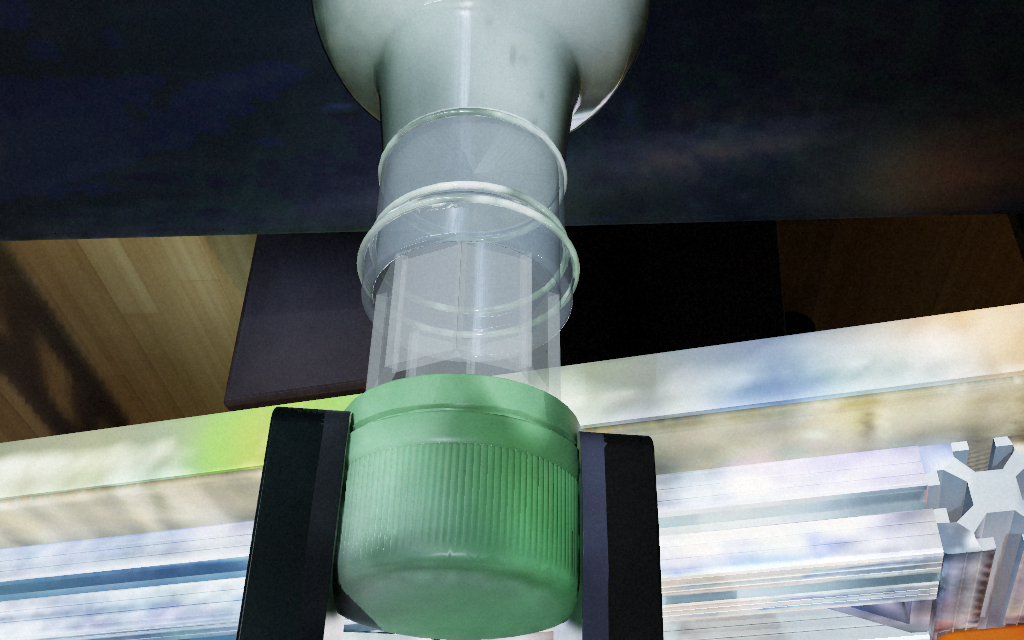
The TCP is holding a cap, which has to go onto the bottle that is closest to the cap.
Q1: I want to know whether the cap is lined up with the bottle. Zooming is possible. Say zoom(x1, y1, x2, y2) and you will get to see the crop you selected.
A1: zoom(220, 250, 600, 630)
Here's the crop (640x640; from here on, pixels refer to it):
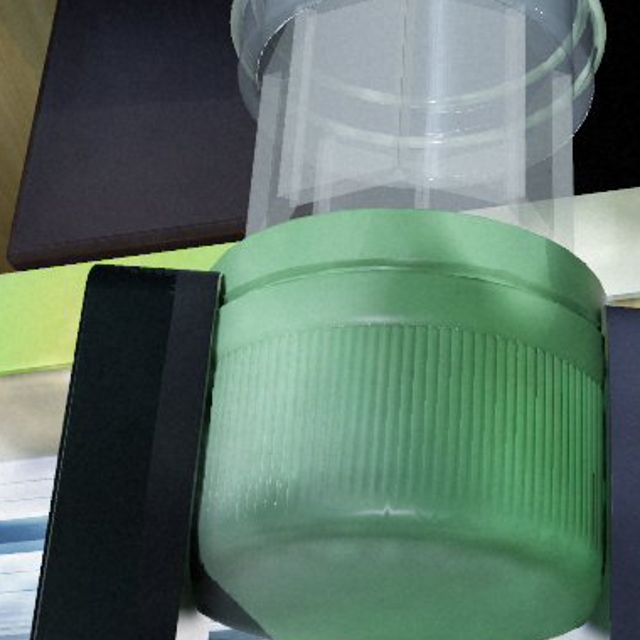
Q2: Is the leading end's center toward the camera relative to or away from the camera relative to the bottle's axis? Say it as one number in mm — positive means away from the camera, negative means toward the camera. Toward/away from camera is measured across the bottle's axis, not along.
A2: 0
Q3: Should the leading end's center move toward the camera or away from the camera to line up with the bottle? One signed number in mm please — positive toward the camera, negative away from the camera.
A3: 0
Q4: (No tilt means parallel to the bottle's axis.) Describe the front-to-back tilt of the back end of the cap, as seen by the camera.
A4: Leaning away from the camera
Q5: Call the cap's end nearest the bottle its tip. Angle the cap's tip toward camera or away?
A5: away
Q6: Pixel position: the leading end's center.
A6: [406, 304]
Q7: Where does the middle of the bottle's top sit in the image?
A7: [408, 261]
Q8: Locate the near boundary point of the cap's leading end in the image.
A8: [410, 204]
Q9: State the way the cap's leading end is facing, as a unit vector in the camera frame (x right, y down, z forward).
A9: [0.01, -0.85, 0.53]
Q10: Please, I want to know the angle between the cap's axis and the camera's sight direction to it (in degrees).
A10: 64°
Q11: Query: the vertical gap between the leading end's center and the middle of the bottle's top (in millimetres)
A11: 3 mm
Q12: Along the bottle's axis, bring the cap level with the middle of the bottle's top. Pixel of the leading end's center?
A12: [408, 263]
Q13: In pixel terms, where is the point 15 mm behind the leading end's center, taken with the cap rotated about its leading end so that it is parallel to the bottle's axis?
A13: [395, 531]
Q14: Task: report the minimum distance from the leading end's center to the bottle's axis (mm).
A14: 0 mm
